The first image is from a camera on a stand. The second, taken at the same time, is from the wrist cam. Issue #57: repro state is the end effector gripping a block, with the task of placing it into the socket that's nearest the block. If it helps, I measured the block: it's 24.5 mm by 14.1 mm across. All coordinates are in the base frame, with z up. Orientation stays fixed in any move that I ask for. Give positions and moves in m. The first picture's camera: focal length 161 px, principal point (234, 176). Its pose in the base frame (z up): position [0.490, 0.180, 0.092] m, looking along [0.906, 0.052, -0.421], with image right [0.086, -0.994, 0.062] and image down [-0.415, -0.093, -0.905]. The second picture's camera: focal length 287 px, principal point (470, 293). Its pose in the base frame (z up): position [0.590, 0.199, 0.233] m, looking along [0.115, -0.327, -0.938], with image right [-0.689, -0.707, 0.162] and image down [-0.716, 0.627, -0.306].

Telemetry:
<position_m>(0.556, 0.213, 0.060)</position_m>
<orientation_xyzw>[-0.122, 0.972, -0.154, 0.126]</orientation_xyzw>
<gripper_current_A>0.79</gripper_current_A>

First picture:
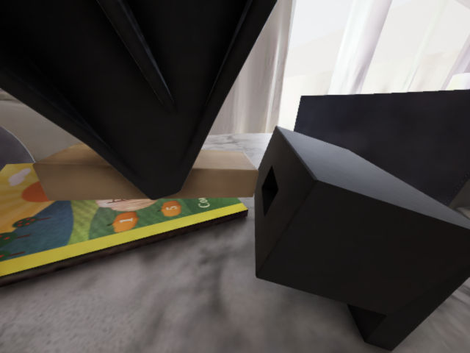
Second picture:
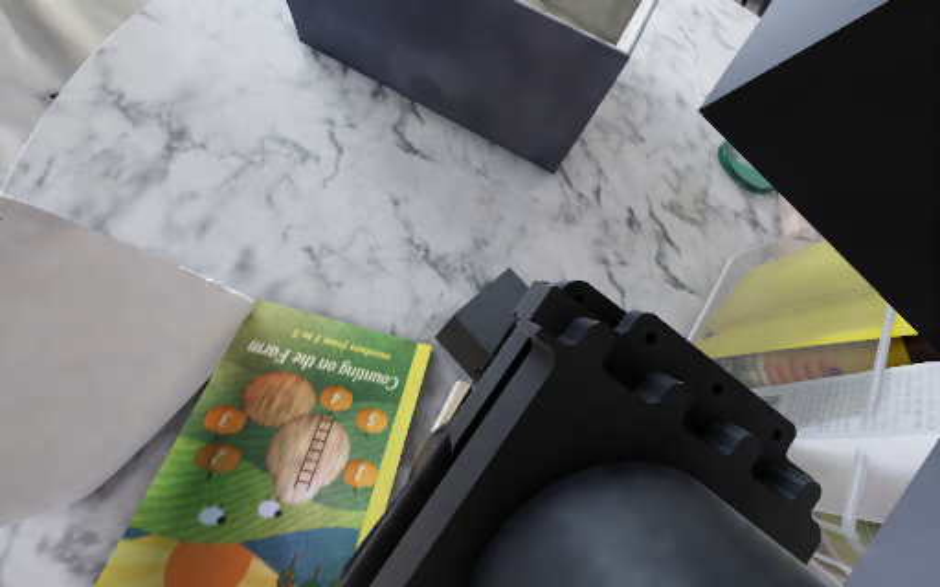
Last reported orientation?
[-0.122, 0.972, -0.154, 0.126]

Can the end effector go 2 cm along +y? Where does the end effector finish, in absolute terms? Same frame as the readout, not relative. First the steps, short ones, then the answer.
Now at (0.556, 0.213, 0.060)
Move by (0.000, 0.020, 0.000)
x: 0.556 + 0.000 = 0.556
y: 0.213 + 0.020 = 0.233
z: 0.060 + 0.000 = 0.060
Final answer: (0.556, 0.233, 0.060)
